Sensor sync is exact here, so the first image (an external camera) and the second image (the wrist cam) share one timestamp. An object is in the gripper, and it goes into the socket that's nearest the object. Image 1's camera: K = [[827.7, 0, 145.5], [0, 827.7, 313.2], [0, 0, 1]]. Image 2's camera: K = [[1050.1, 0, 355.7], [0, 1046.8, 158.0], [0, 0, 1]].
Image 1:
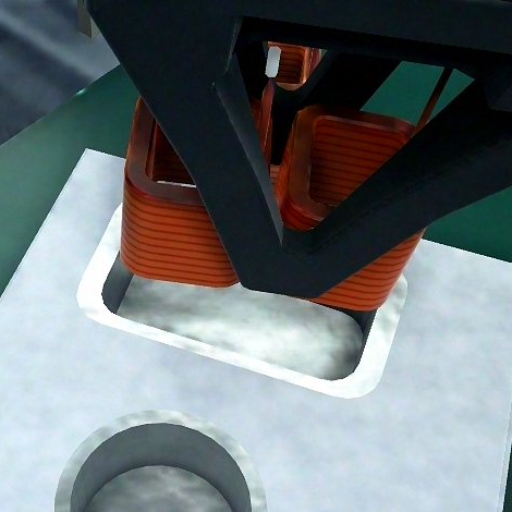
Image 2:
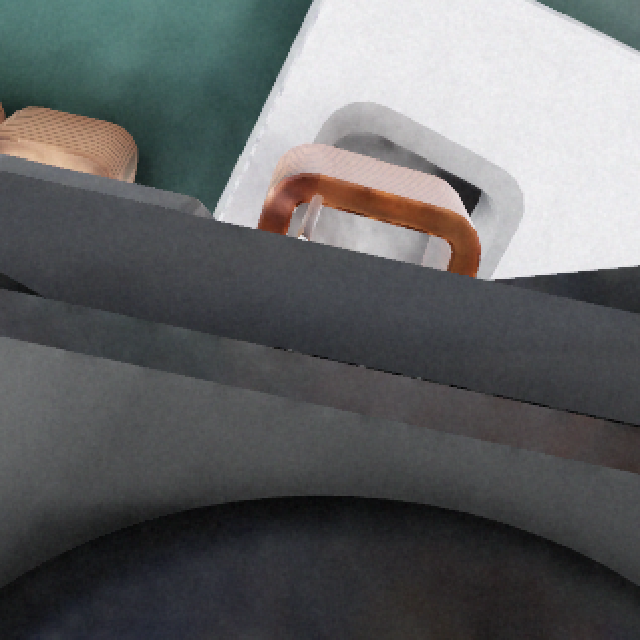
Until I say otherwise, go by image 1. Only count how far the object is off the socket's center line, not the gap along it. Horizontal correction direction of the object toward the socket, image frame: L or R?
L

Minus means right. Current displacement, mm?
-1.3 mm

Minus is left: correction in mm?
-1.3 mm

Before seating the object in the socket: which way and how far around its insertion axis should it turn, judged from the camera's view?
clockwise 13°

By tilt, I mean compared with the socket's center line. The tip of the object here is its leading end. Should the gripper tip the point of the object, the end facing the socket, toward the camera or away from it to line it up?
Away from it

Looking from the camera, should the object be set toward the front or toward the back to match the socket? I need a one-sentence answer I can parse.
It should be set toward the front.

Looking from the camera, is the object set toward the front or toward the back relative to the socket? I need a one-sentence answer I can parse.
It is set toward the back.

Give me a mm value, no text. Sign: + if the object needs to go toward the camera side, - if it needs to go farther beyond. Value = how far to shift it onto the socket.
3.9

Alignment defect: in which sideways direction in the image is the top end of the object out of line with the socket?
Right
